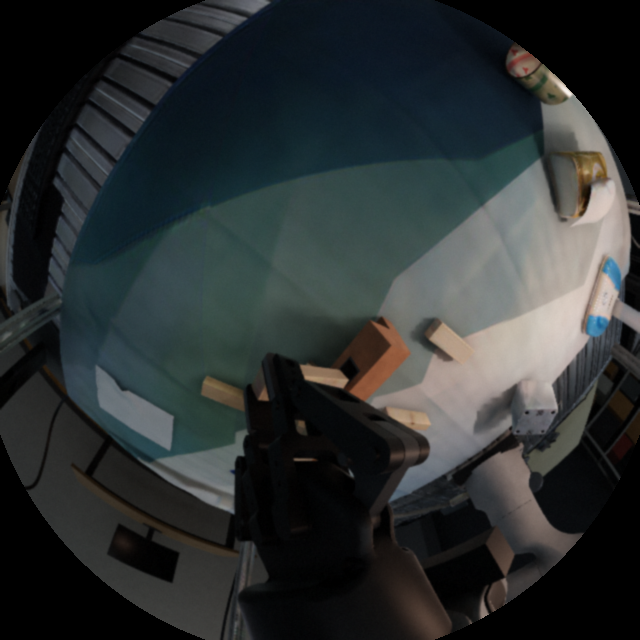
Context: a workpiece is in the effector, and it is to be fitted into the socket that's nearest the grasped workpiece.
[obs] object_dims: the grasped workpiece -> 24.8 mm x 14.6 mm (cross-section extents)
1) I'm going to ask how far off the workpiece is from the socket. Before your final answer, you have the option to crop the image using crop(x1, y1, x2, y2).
crop(200, 300, 360, 460)
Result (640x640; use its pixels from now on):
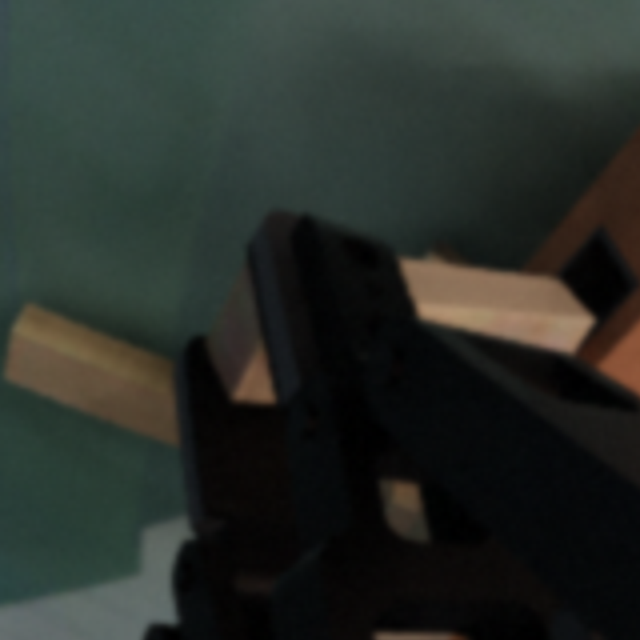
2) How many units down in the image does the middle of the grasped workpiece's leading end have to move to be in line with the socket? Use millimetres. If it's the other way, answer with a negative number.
-10
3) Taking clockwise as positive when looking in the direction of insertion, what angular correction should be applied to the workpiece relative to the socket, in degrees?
9°
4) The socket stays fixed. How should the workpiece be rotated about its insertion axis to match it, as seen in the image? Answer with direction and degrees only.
clockwise 9 degrees
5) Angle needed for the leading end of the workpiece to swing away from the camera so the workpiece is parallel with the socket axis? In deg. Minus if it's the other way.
-4
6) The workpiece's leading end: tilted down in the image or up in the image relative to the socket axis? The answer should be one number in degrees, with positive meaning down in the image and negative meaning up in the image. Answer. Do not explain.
-3
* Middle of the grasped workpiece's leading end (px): [548, 342]
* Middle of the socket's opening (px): [577, 301]
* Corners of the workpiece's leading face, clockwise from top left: [558, 277], [598, 320], [537, 406], [502, 362]
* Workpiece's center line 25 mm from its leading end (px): [464, 338]
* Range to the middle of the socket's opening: 20.6 cm
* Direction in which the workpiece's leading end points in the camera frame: [0.71, 0.23, 0.66]
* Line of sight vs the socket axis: 43°
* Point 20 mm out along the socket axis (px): [510, 289]
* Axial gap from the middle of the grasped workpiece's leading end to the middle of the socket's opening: 4 mm
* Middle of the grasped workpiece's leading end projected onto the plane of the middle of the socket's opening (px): [561, 344]
